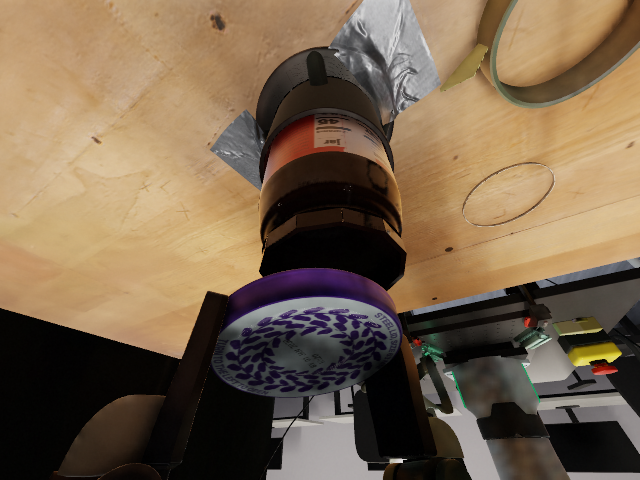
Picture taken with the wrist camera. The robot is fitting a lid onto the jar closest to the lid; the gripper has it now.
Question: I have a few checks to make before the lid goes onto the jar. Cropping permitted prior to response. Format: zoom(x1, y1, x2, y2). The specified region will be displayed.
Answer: zoom(100, 120, 440, 460)
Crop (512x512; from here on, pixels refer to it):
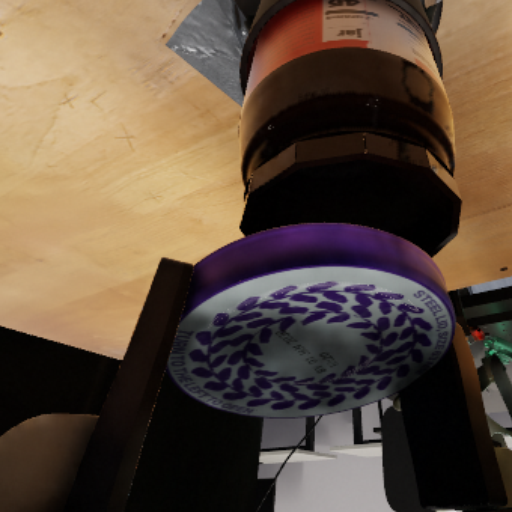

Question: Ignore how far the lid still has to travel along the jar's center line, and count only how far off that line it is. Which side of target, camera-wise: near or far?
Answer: Far.

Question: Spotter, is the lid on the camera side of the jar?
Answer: No

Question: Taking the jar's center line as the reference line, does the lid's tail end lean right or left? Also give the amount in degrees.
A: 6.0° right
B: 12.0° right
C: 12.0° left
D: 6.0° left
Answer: A

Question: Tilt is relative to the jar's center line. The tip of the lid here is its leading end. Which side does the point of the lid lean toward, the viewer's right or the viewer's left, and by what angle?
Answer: The viewer's left, 6.0°

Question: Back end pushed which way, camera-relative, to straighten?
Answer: Away from the camera.

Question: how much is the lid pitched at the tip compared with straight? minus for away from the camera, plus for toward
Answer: -11.1°
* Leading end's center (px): (311, 321)
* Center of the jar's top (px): (350, 231)
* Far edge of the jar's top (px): (347, 281)
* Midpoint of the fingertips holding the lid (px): (315, 286)
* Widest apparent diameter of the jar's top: 222 px
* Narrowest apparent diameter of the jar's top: 127 px
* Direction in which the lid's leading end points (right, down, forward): [-0.12, -0.60, 0.79]
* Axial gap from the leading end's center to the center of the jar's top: 22.1 mm
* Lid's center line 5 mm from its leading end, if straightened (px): (311, 342)
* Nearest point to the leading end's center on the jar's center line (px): (355, 311)
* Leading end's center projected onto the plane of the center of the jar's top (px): (313, 243)
